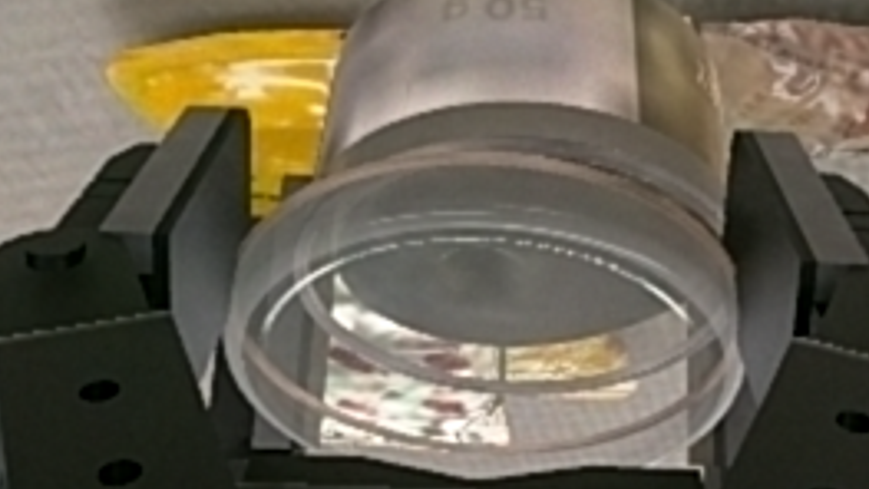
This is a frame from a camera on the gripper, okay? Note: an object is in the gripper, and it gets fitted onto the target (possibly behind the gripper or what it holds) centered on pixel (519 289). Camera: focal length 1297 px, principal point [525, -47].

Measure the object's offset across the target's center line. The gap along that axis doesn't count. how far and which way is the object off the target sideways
4.1 mm left

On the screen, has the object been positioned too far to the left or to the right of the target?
It has been positioned too far to the left.

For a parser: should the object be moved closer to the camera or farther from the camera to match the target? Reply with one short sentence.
It should be moved farther from the camera.

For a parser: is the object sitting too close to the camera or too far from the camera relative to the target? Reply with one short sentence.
It is too close to the camera.

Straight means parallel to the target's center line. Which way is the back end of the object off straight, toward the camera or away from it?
Toward the camera, by 3°.

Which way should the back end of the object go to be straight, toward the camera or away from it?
Away from the camera, by 3°.
